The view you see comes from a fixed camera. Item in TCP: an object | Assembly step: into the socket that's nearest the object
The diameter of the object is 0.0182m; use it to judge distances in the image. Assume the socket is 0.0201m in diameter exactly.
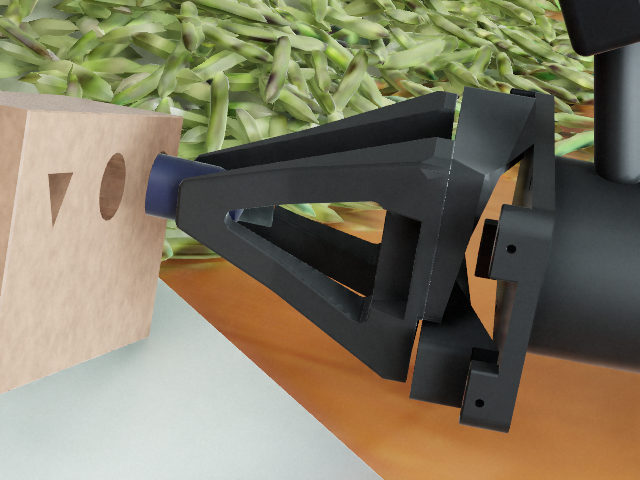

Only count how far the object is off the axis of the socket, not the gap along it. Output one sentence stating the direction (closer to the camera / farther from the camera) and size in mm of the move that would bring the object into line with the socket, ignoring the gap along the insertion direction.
Move it 1.4 mm closer to the camera.
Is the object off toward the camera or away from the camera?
away from the camera
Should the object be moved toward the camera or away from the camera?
toward the camera
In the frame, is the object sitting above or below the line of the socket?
Above
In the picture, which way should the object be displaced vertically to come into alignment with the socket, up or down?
Down
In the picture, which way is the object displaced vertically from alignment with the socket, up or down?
Up
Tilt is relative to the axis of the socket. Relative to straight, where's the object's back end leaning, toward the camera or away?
It's leaning away from the camera.
